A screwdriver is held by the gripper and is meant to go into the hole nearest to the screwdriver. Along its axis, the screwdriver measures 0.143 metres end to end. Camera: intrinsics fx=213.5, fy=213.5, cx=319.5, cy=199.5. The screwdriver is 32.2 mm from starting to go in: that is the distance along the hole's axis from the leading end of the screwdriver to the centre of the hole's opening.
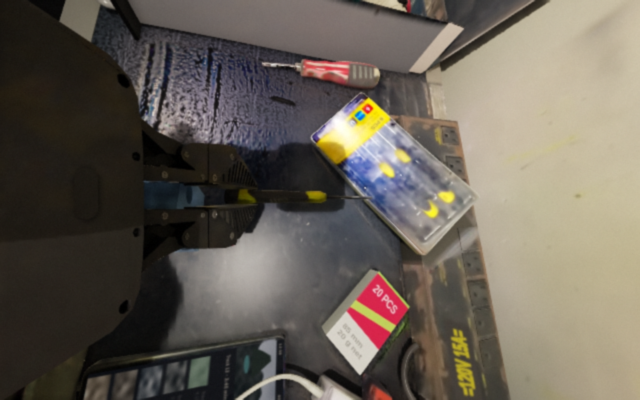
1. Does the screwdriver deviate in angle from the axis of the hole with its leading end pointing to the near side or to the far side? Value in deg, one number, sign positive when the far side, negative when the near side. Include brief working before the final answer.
If it were straight, the screwdriver would be seen about 81° from end-on
It's seen about 74° from end-on
Its back end leans 81 - 74 = 7° to the near side, so its leading end points to the far side
So: +7
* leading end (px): (226,196)
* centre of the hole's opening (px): (189,194)
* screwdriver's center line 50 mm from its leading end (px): (280,197)
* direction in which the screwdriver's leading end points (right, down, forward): [-0.99, -0.01, -0.14]
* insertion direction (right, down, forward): [-0.97, 0.00, -0.25]
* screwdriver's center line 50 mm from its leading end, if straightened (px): (280,197)
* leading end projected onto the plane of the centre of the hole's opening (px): (188,196)
